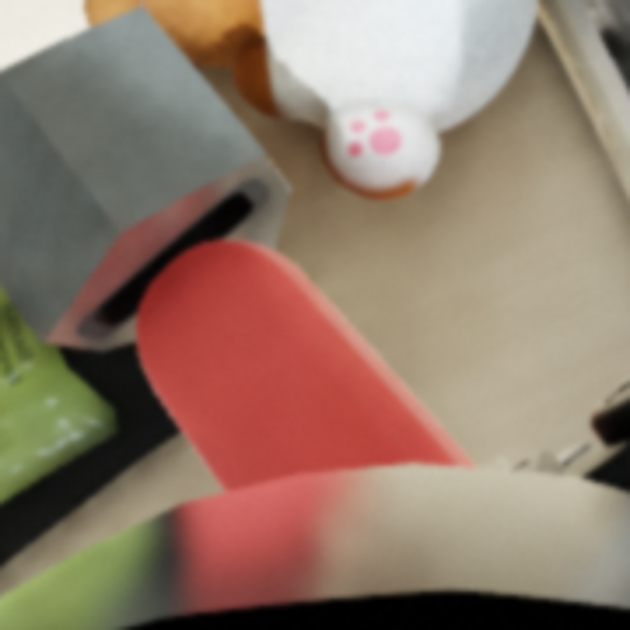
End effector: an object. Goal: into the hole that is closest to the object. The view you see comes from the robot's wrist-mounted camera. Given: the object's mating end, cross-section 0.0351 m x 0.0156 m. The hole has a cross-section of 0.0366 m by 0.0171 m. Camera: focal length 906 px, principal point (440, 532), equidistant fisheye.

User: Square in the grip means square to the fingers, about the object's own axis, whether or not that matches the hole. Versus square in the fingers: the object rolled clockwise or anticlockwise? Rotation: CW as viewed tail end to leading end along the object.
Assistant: Anticlockwise
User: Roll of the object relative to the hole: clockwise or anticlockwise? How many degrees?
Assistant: 15° anticlockwise
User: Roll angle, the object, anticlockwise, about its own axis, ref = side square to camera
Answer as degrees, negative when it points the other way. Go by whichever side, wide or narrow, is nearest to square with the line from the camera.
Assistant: +23
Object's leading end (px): (176, 267)
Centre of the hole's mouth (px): (173, 260)
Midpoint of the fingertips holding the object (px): (426, 581)
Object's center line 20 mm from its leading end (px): (238, 346)
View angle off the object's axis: 73°
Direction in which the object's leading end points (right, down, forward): [-0.62, -0.78, -0.12]
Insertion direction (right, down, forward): [-0.62, -0.78, -0.10]
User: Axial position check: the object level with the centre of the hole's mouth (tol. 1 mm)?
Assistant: Yes
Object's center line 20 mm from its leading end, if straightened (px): (237, 346)
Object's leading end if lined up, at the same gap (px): (175, 263)
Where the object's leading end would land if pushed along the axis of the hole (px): (174, 265)
